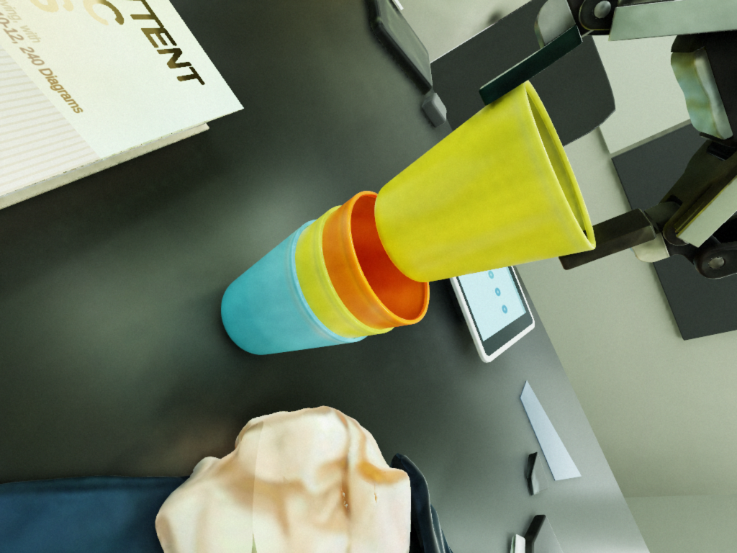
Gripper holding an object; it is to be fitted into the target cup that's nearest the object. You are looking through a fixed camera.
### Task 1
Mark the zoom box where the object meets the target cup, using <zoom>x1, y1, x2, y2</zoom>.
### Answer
<zoom>250, 10, 650, 410</zoom>
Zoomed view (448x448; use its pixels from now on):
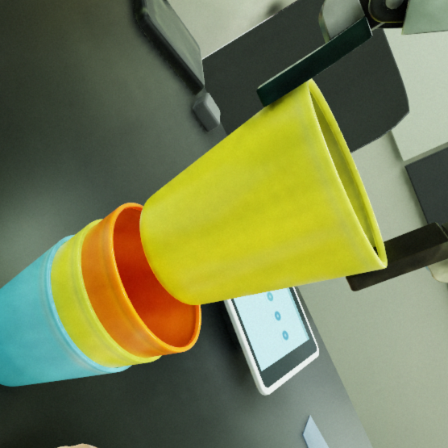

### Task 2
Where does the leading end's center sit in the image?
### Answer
(171,252)

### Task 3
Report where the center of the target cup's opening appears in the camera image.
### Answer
(161,275)

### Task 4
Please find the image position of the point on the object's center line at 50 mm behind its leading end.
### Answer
(266,209)

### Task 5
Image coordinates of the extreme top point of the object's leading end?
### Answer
(149,203)

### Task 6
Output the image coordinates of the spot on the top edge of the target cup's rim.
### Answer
(130,206)

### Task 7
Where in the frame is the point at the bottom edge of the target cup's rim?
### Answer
(191,343)

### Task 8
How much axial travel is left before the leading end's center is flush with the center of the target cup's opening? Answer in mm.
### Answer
7.7 mm

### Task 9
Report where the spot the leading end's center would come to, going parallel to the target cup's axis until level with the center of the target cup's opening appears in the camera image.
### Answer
(158,258)

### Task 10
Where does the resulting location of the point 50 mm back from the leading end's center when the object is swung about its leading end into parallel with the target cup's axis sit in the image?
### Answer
(267,208)

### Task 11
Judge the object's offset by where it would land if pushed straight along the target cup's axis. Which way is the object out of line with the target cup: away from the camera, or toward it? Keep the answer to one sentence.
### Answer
It is out of line away from the camera.

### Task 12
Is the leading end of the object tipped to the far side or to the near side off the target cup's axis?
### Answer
Far side

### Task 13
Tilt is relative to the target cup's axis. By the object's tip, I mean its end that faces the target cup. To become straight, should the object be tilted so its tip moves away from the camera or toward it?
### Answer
It should be tilted so its tip moves toward the camera.

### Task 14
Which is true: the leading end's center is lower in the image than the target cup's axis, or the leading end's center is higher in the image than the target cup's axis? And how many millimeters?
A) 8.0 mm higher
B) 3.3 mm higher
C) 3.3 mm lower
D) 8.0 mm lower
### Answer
A

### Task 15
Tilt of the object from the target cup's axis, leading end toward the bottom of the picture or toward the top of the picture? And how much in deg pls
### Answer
0°
